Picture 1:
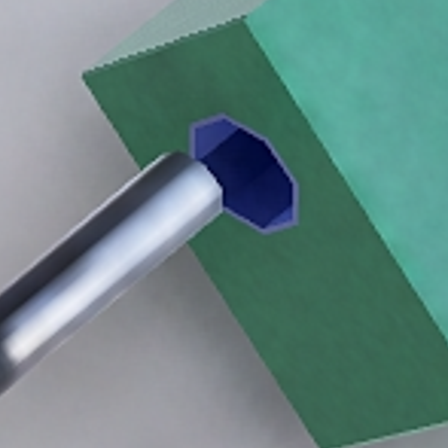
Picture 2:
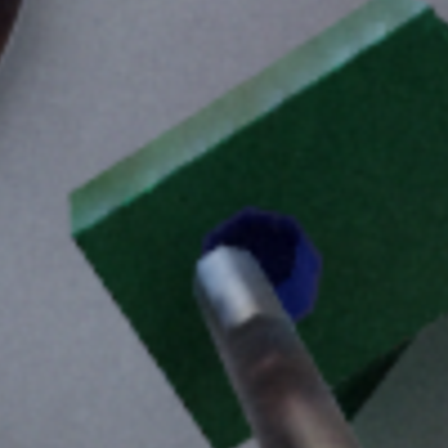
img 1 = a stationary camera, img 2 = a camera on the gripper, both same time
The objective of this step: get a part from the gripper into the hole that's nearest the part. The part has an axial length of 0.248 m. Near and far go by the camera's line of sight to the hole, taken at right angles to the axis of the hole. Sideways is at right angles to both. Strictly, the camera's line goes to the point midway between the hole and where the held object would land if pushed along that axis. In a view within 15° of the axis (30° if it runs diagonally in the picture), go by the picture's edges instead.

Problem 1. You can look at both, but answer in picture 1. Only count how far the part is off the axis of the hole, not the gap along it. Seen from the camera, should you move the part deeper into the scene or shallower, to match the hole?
Deeper
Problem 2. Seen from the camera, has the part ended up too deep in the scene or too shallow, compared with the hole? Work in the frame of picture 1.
Too shallow
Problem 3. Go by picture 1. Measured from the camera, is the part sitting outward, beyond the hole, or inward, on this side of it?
Inward
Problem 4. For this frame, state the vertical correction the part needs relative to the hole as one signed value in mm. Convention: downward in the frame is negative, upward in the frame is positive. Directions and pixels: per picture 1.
-2 mm
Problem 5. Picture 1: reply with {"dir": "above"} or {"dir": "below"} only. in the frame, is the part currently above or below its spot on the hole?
{"dir": "above"}
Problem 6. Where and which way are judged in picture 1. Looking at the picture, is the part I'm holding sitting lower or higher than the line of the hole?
higher
